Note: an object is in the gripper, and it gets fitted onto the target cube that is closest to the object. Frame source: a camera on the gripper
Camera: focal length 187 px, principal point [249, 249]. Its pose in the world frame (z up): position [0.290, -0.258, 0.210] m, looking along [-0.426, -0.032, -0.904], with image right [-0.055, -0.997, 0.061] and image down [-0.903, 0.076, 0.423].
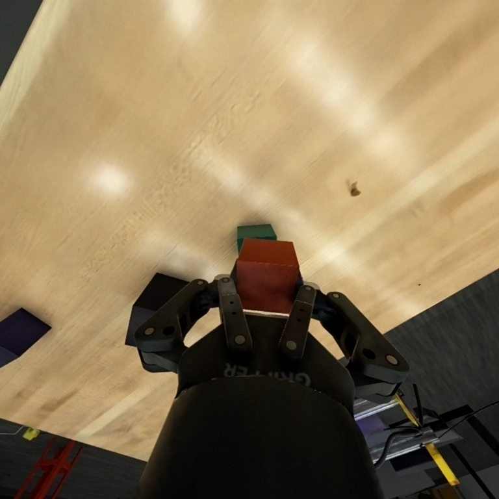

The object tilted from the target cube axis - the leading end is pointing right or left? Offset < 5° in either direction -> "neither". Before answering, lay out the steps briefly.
Leading end at [266, 260]
30 mm back along its center line: [266, 276]
If it were straight, that would be at [271, 276]
The difference has a component of 4.9 px left
At about 1.07 px/mm, that's 4.9 / 1.07 = 4.6 mm
Its rear end leans asin(4.6 / 30) = 9° that way, so its leading end points right
Answer: Right
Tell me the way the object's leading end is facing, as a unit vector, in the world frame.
[-0.01, -0.16, -0.99]
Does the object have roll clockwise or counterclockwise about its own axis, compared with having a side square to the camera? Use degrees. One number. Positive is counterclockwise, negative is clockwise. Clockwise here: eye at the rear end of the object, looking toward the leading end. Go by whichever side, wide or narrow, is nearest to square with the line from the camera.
-3
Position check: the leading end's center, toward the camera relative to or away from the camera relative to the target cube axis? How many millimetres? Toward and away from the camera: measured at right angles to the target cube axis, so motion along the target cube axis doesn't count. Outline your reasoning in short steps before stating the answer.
Leading end at [266, 260], target cube at [257, 255]
Gap along the axis ≈ 13.1 mm
Pushed straight on, it lands at [264, 255]
Its miss has a component of 1.7 px away from the camera
Scale that way ≈ 0.77 px/mm
Offset = 1.7 / 0.77 = 2.2 mm
Answer: 2.2 mm away
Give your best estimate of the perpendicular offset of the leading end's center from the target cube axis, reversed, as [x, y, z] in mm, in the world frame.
[0.7, 8.1, 0.0]
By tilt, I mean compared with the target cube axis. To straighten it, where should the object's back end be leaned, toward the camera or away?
It should be leaned away from the camera.
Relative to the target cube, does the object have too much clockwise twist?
Yes.
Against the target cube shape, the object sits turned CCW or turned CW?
CW
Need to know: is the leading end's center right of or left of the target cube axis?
Right
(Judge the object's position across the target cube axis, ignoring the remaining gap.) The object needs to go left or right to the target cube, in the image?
Left
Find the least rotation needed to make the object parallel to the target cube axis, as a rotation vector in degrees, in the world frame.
[9, -1, 0]
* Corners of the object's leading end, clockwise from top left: [244, 237], [292, 241], [286, 282], [243, 278]
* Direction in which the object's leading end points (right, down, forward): [0.10, -0.42, 0.90]
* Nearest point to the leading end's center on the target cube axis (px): [259, 260]
